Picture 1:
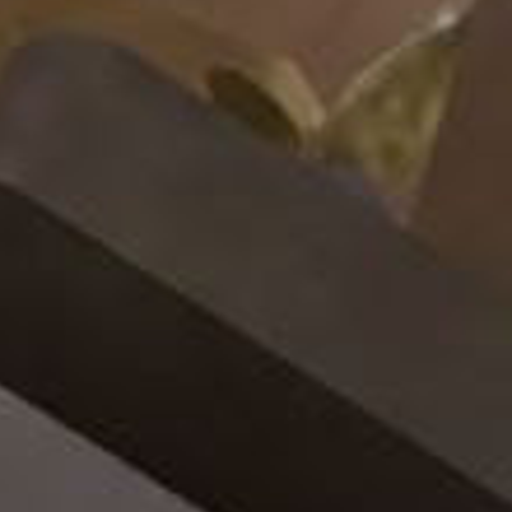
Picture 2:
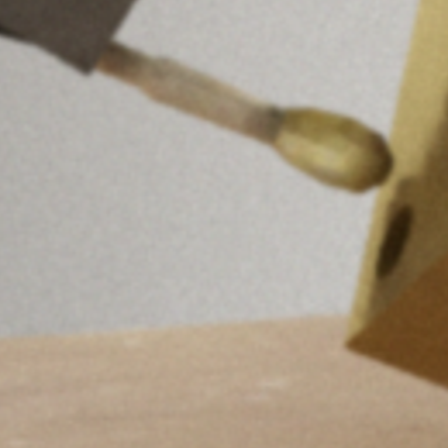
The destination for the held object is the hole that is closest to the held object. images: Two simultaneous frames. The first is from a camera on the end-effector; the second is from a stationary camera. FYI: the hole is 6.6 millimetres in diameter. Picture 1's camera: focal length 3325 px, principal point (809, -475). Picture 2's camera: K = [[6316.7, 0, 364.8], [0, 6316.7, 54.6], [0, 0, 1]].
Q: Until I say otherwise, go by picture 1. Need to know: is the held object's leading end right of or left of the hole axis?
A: Right
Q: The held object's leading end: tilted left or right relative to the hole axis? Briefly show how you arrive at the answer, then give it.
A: Leading end at (340, 188)
10 mm back along its center line: (455, 38)
If it were straight, that would be at (469, 47)
The difference has a component of 16.1 px left
At about 19.82 px/mm, that's 16.1 / 19.82 = 0.8 mm
Its tail end leans asin(0.8 / 10) = 5° that way, so its leading end points right
Answer: Right
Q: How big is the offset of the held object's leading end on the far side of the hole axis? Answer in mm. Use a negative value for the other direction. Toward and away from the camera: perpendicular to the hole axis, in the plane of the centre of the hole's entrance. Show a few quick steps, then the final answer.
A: Picture 1: leading end at (340, 188), hole at (255, 112)
Picture 2: leading end at (387, 171), hole at (394, 241)
Let g be the gap along the axis, d the offset away from picture 1's camera, and s the offset to the right in picture 1
s ≈ 5.9 mm
In picture 1 it looks 0.1 mm out along the axis: 0.94 g + 0.35 d - 0.01 s = 0.1
In picture 2 it looks -5.2 mm across the axis (down is positive): 0.95 d - 0.3 s = -5.2
Solving: g = 1.5 mm, d = -3.6 mm
Answer: -3.6
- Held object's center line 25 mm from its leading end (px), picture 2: (120, 61)
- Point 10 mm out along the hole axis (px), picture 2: (283, 198)
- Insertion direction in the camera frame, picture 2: [0.89, 0.36, 0.27]
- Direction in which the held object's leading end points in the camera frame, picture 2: [0.86, 0.36, 0.35]
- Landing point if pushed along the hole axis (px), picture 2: (402, 177)
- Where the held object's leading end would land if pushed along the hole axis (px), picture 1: (322, 208)
